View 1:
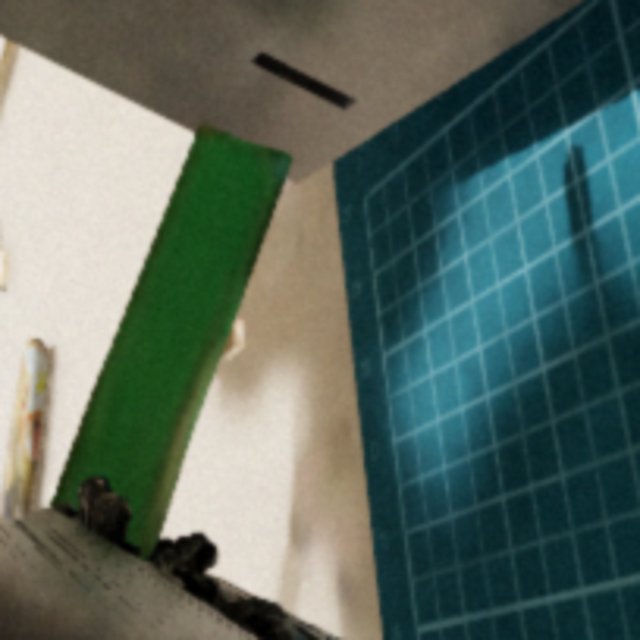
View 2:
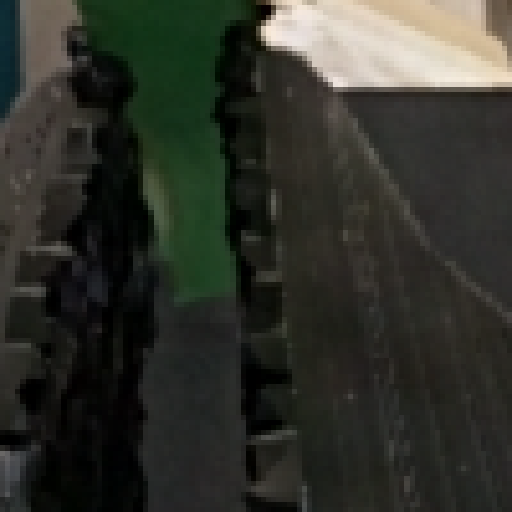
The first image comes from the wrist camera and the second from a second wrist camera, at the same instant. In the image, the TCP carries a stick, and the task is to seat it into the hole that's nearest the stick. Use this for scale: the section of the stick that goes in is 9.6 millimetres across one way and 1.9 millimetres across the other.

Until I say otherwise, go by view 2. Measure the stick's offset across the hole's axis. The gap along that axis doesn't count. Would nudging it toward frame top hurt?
Yes
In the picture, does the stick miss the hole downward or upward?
It misses upward in the picture.
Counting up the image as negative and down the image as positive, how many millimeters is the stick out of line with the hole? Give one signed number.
-2.9 mm
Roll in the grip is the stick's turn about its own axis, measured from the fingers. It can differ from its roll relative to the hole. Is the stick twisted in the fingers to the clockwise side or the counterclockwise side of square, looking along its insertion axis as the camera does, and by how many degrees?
the counterclockwise side, 8.7 degrees
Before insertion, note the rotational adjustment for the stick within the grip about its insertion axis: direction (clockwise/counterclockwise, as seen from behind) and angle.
Clockwise, 8.7°
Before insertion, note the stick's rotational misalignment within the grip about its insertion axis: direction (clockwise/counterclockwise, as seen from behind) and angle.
Counterclockwise, 8.7°
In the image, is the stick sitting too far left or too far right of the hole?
Right
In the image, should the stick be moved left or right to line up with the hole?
Left
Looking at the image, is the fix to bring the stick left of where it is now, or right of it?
The fix is to bring it left.
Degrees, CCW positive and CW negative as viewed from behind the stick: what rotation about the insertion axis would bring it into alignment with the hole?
-11.3°
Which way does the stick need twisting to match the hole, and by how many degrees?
Clockwise, 11.3°
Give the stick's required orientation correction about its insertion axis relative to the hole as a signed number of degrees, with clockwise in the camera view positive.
11.3°
